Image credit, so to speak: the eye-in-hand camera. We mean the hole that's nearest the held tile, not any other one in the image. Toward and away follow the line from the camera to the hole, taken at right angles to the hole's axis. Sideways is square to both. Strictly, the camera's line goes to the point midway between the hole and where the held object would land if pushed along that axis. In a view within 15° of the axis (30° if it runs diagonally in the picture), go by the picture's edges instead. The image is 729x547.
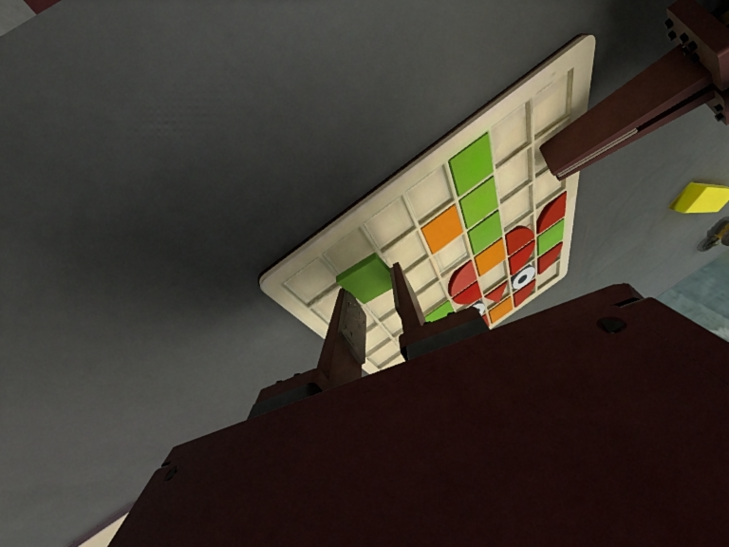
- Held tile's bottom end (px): (368, 277)
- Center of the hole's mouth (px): (352, 254)
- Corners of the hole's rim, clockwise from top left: (321, 253), (360, 226), (379, 255), (344, 280)
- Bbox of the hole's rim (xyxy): [321, 226, 379, 280]
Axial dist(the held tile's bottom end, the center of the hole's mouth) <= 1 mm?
No
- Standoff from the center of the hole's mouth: 19.3 mm
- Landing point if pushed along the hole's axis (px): (355, 259)
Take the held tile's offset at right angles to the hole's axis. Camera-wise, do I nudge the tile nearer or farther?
nearer
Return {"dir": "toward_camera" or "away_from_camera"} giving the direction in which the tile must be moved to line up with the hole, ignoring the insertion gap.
{"dir": "toward_camera"}
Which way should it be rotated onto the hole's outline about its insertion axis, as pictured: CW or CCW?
CW
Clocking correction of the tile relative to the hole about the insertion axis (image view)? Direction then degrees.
CW 9 deg
